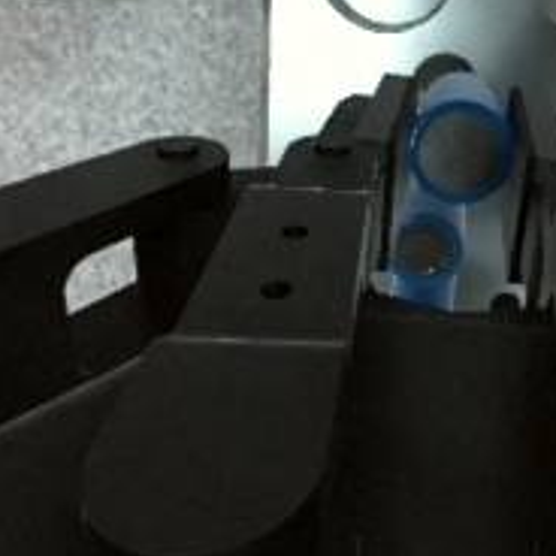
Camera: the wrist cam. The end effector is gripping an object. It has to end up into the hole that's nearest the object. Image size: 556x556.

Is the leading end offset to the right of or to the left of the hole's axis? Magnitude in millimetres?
right, 4.3 mm

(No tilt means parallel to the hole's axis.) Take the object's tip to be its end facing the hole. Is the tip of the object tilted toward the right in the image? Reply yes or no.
no

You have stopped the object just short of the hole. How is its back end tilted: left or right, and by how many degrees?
Right, 2°

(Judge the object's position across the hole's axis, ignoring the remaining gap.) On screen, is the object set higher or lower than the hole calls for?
lower

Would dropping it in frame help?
No

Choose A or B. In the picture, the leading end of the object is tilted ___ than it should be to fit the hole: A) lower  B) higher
A

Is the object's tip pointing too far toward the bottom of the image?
Yes

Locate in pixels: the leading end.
(458, 107)

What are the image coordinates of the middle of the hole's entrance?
(444, 86)

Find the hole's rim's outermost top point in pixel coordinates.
(444, 53)

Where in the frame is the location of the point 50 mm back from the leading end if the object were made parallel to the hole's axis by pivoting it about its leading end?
(451, 161)

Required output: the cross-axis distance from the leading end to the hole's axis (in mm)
4.7 mm
